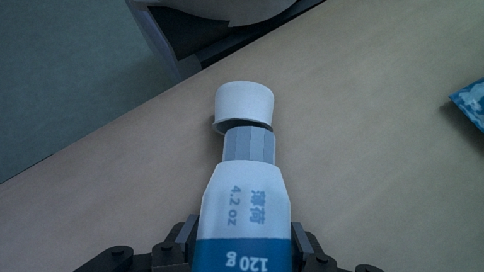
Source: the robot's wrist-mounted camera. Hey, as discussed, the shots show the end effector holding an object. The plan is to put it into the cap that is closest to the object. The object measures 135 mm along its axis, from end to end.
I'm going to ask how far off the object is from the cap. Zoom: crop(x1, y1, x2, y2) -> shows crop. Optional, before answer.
crop(170, 62, 380, 272)
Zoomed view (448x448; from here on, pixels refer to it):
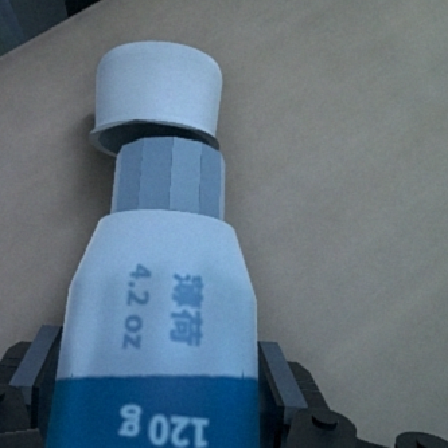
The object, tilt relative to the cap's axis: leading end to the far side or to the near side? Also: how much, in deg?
6.3° to the far side
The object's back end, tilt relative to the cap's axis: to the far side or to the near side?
Near side
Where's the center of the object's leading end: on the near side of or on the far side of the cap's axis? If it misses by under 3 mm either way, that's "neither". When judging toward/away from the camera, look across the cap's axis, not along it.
neither
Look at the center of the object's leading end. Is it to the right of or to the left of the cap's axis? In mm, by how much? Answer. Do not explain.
5.5 mm right
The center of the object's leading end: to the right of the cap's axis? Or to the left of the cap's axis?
Right
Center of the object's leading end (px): x=170, y=160
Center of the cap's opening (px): x=153, y=144
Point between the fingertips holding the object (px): x=156, y=373
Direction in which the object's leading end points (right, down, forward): [0.07, -0.91, 0.42]
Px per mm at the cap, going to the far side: 1.1
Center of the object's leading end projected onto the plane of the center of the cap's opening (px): x=171, y=145
